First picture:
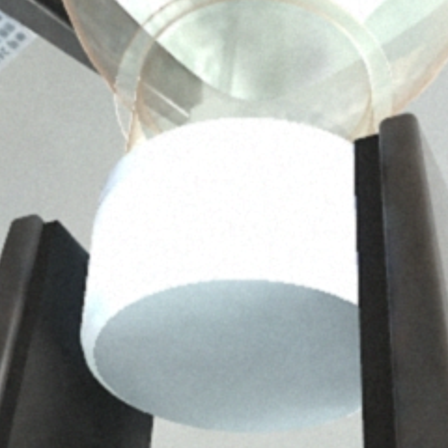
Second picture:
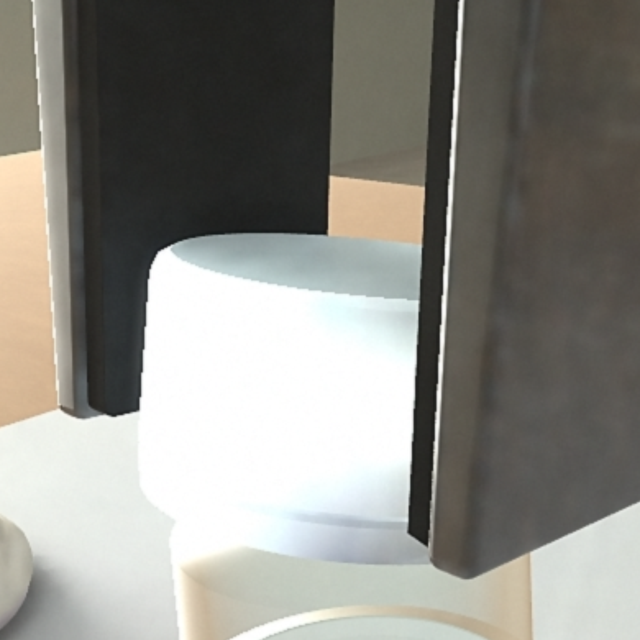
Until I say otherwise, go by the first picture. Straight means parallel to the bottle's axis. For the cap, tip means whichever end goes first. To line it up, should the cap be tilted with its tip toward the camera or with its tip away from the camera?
Tilt it 9.9° with its tip away from the camera.

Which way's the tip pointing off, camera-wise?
Toward the camera.

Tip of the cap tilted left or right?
Left
